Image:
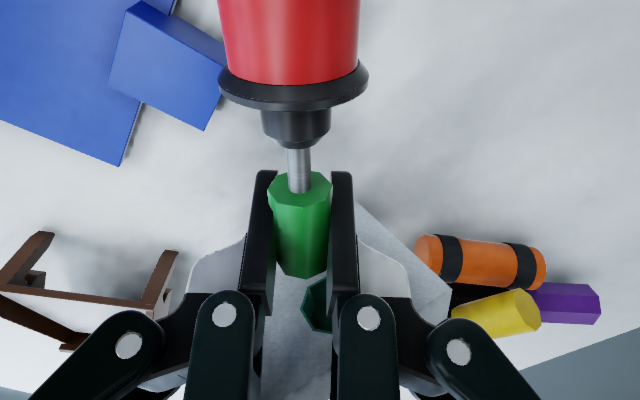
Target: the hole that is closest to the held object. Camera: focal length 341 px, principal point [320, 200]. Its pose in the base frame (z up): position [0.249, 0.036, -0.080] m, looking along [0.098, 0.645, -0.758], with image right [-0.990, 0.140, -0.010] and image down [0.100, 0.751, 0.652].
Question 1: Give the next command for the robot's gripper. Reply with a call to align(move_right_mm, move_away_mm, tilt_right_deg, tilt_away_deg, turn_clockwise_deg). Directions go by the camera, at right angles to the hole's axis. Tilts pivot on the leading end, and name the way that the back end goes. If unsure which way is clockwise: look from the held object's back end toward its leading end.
align(6.4, -7.0, -8, 0, 0)

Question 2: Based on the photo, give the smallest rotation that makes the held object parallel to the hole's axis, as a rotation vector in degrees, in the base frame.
[-2, 0, 8]

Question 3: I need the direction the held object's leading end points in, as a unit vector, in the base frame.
[0.13, 0.99, 0.03]

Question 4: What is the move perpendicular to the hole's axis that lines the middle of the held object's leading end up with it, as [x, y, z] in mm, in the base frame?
[-7.6, 0.0, 5.6]

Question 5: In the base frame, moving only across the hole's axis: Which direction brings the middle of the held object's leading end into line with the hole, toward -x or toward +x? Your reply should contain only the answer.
-x

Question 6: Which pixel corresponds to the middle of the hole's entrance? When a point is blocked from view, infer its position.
[334, 302]

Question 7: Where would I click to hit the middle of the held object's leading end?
[303, 258]

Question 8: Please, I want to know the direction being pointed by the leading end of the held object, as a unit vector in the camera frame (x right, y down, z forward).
[0.01, 0.78, 0.63]

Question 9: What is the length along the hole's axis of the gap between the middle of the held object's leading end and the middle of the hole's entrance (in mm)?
17.3 mm

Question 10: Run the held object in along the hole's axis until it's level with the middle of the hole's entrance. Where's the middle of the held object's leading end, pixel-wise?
[312, 290]

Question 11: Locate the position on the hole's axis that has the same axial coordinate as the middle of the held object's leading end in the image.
[328, 270]
